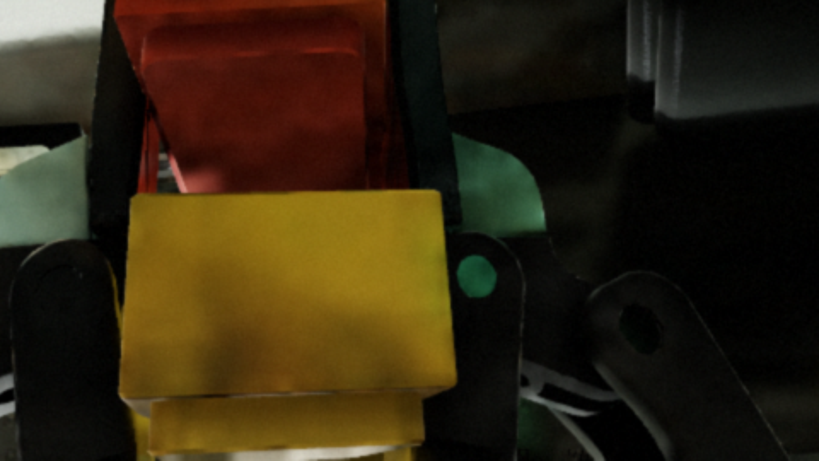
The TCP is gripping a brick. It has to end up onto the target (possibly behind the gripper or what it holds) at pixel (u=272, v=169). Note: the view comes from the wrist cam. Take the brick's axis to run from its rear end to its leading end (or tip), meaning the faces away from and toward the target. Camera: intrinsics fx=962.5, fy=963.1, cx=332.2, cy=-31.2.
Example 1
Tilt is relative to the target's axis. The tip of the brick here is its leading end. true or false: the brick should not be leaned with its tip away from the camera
false
